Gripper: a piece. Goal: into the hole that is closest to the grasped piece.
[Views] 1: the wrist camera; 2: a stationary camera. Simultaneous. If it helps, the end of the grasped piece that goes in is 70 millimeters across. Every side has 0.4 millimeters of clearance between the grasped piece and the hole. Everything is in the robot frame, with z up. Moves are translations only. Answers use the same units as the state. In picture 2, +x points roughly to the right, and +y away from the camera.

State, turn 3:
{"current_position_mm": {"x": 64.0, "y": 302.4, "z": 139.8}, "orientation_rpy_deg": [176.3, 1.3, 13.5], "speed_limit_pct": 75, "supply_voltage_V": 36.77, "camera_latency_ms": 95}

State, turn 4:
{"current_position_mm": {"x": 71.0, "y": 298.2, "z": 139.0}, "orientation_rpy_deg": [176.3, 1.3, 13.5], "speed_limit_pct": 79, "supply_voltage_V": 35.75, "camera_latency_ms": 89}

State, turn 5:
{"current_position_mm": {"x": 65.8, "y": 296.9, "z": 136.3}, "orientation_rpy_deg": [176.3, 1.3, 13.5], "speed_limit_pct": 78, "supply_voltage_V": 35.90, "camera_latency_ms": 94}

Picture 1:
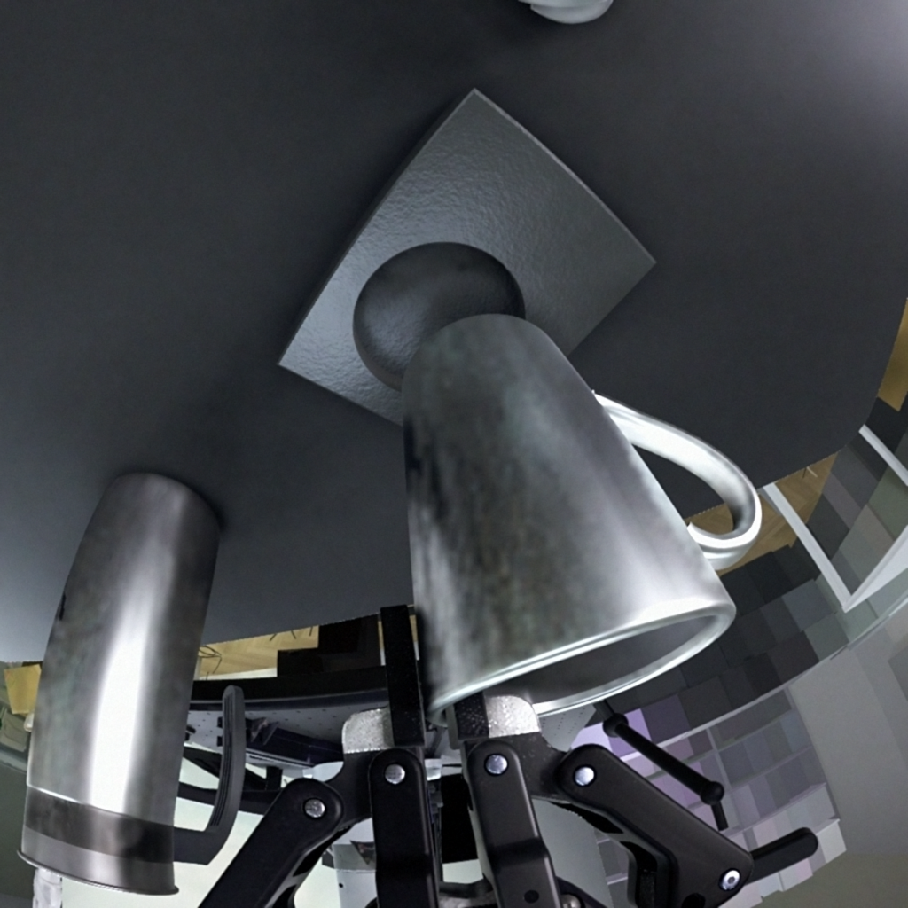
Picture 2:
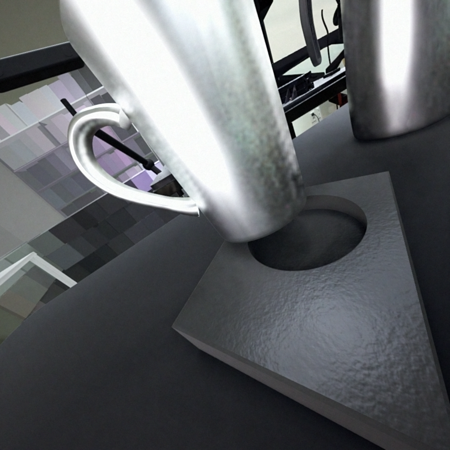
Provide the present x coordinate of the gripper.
65.8
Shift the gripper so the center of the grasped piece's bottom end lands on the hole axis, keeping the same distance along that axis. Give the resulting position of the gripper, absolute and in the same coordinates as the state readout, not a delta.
{"x": 87.2, "y": 277.9, "z": 136.3}
